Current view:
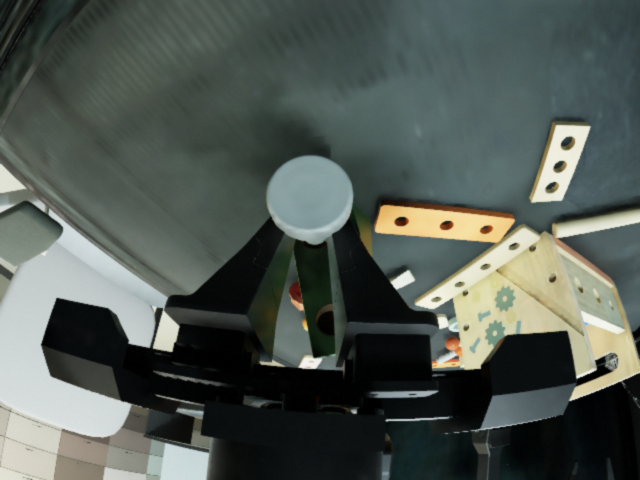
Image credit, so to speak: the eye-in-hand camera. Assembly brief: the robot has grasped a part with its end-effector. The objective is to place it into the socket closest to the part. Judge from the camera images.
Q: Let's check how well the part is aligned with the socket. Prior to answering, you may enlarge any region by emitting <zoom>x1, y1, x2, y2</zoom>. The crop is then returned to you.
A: <zoom>250, 140, 370, 260</zoom>
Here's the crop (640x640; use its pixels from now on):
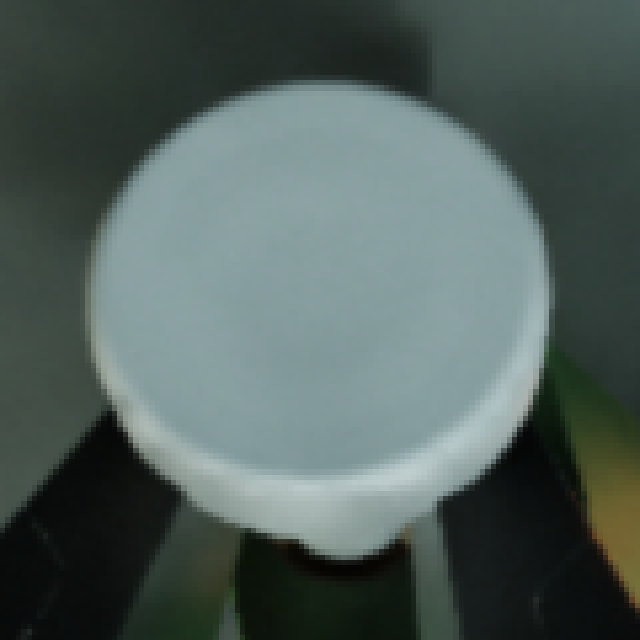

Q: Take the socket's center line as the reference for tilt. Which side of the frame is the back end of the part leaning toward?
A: Left

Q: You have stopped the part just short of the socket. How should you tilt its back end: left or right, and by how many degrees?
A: Right, 2°

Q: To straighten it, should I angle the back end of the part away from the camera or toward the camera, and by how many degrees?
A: Away from the camera, 7 degrees

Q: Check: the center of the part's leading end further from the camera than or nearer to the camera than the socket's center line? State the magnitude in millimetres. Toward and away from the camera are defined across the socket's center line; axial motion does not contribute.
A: Further, 0.2 mm

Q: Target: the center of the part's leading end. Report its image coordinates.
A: [346, 491]

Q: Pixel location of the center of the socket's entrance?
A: [344, 504]

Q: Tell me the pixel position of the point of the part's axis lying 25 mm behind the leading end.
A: [334, 409]

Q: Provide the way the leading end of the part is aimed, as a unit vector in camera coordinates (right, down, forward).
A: [0.03, 0.26, 0.97]

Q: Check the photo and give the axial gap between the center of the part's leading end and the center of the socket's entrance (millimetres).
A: 2.6 mm

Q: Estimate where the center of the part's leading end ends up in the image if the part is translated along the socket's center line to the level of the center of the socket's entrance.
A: [347, 502]

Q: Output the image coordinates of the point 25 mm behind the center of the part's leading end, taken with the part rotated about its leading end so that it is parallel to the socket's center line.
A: [341, 377]
